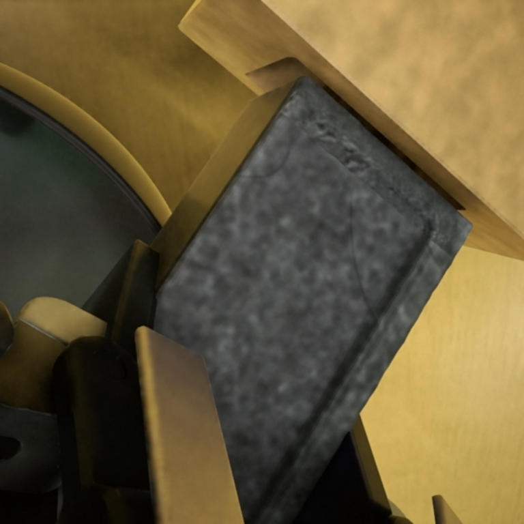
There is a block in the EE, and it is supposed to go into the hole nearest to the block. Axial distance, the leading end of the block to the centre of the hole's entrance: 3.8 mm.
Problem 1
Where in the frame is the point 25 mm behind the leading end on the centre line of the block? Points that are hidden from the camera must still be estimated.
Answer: (299, 251)
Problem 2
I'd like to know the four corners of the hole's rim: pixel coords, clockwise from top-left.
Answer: (244, 74), (292, 54), (469, 211), (392, 198)
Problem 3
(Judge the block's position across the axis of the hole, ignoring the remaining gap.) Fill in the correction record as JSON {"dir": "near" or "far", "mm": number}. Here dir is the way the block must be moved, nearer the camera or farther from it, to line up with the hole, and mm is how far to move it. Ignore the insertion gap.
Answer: {"dir": "far", "mm": 4.8}
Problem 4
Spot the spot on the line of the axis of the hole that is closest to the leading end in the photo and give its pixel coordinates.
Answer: (342, 153)
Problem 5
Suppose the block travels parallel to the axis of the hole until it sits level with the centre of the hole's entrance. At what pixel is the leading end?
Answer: (369, 144)
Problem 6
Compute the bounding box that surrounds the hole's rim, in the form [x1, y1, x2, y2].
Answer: [244, 54, 469, 211]
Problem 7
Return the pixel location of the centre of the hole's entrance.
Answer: (351, 139)
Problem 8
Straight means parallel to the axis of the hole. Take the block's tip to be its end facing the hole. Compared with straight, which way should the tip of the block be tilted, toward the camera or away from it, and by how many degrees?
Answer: Toward the camera, 5.9°
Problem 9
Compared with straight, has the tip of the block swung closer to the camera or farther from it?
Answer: farther
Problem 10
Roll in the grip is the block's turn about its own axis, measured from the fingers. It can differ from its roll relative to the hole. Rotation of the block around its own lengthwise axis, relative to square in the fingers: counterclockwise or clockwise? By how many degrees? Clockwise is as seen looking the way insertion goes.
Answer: 0.7 deg counterclockwise
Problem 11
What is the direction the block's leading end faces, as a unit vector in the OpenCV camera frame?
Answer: [0.54, -0.83, 0.13]
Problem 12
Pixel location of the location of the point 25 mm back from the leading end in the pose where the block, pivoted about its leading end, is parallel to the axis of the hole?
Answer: (295, 250)
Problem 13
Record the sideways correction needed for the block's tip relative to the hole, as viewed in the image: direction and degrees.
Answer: Right, 1.7°
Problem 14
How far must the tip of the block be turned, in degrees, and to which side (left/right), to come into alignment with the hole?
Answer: 1.7 degrees, right
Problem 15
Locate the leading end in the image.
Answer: (359, 158)
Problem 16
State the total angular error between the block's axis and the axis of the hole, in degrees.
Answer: 6.2
